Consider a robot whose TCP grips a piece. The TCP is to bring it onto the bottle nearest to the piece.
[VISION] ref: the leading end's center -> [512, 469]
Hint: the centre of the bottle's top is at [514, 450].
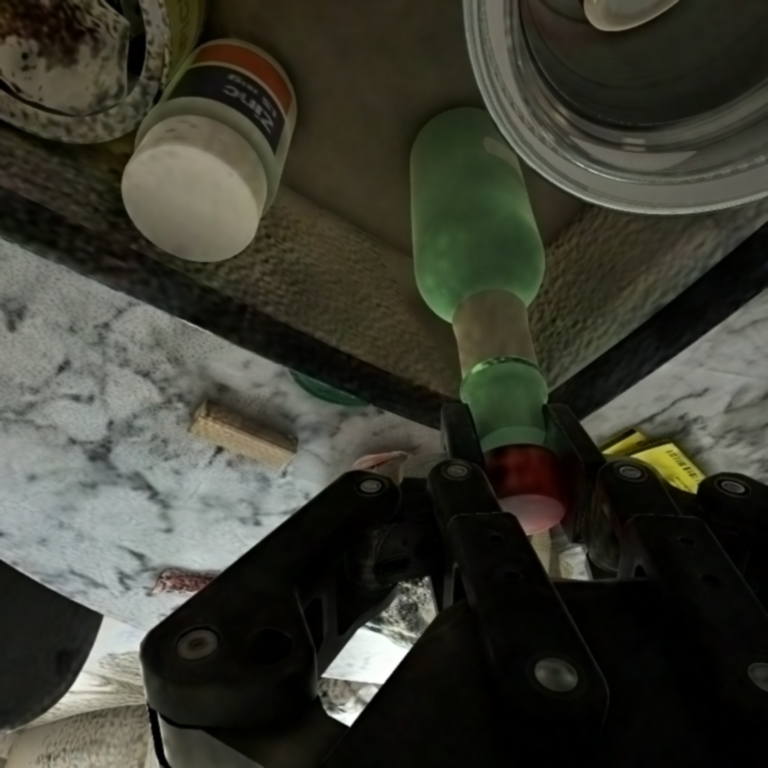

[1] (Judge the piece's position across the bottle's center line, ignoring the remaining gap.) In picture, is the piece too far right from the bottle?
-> No

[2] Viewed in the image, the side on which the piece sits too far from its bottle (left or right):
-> Left

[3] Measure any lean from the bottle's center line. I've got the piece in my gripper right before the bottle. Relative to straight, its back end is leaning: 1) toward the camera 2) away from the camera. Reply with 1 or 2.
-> 2

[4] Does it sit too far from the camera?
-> No.

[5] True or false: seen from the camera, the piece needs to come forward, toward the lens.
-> False

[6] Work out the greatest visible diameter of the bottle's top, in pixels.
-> 79 px

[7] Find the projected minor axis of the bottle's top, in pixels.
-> 46 px

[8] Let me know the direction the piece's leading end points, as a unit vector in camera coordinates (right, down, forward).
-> [-0.01, -0.76, 0.65]

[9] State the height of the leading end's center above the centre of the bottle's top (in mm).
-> 12 mm

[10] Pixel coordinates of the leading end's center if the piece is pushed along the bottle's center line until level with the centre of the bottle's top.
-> [505, 431]

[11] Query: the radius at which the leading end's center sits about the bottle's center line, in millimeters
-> 9 mm
